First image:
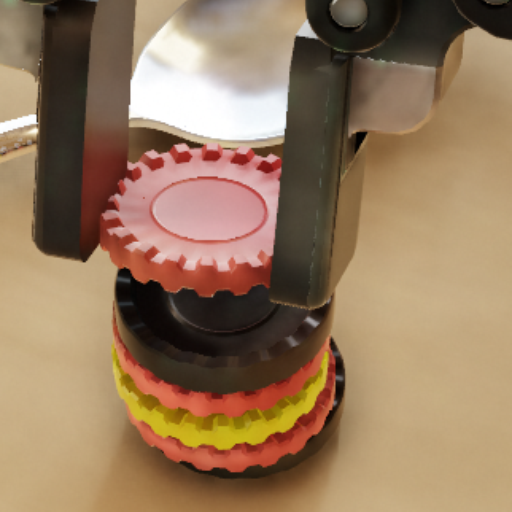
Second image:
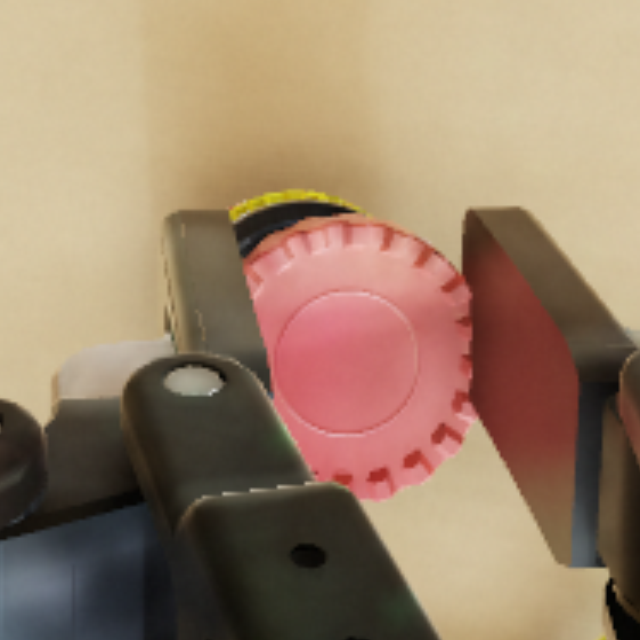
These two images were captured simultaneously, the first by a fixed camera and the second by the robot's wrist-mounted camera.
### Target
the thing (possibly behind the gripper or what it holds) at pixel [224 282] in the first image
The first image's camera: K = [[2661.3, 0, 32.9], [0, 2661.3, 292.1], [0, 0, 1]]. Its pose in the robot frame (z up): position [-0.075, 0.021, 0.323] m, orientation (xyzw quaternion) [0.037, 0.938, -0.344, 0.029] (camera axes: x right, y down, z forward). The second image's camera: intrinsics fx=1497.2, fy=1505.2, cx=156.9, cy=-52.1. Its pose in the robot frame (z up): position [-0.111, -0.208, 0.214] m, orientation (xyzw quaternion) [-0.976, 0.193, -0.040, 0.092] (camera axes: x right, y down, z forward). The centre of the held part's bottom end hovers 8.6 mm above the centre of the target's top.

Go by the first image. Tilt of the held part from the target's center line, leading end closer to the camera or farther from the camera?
Closer
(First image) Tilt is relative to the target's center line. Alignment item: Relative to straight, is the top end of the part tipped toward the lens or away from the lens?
The top end is tipped 14° away from the lens.
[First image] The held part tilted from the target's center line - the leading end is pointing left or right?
Left
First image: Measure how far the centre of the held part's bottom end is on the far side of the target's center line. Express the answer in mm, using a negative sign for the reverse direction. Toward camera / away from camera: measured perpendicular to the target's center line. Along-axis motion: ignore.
2
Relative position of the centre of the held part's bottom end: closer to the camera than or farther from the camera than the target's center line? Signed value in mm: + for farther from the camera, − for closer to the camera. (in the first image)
2
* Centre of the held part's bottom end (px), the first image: (208, 232)
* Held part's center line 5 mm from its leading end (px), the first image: (209, 203)
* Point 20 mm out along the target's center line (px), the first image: (220, 189)
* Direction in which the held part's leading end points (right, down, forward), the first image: [0.01, 0.81, 0.58]
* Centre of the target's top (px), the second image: (309, 334)
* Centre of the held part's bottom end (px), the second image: (341, 350)
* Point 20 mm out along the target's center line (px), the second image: (335, 344)
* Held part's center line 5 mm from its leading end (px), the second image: (349, 365)
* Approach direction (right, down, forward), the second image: [-0.04, 0.20, 0.98]
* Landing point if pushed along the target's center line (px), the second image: (329, 346)
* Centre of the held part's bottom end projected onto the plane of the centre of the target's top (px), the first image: (210, 272)
